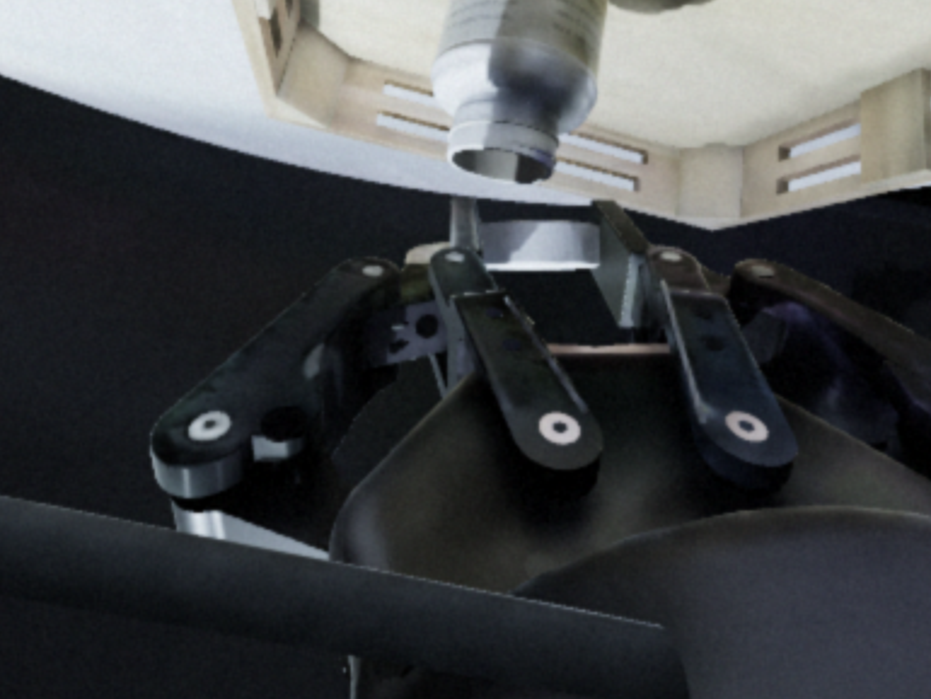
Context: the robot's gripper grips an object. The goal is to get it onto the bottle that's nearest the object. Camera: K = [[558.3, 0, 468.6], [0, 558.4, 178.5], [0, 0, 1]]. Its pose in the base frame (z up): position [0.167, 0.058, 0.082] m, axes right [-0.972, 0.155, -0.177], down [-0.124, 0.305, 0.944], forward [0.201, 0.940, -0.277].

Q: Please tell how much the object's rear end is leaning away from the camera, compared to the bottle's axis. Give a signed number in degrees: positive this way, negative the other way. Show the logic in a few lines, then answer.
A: If it were straight, the object would be seen about 78° from end-on
It's seen about 83° from end-on
Its rear end leans 83 - 78 = 5° further from the camera, so its leading end points nearer to the camera
Answer: 5
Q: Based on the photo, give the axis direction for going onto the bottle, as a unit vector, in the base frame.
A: [0.00, 0.00, -1.00]
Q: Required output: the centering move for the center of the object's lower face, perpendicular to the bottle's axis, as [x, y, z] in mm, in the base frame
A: [14.0, 3.2, 0.0]
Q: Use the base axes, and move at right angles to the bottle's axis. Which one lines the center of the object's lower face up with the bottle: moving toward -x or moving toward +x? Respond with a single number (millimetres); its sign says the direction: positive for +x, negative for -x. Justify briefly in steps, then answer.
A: Move to the right ≈ -13.5 mm, along [-0.99, 0.12, 0.00]
Move further from the camera ≈ 4.9 mm, along [0.12, 0.99, 0.00]
x: -13.5 × -0.99 + 4.9 × 0.12 = 14.0 mm
Answer: 14.0
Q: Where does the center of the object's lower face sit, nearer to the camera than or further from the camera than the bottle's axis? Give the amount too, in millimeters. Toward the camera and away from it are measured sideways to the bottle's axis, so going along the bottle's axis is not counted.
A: Can't tell exactly from this view: probably between 8.0 mm nearer and 3.0 mm further. A closer look or another angle would help.
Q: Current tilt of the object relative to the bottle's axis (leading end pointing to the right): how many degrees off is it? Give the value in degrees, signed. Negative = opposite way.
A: -10
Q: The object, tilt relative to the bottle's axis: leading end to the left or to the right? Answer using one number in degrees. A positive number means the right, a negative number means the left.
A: -10
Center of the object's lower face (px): [532, 228]
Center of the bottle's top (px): [499, 166]
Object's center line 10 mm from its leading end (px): [533, 262]
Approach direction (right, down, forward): [0.18, -0.94, 0.28]
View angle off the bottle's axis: 72°
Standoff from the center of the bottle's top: 19.5 mm
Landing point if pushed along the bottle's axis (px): [541, 168]
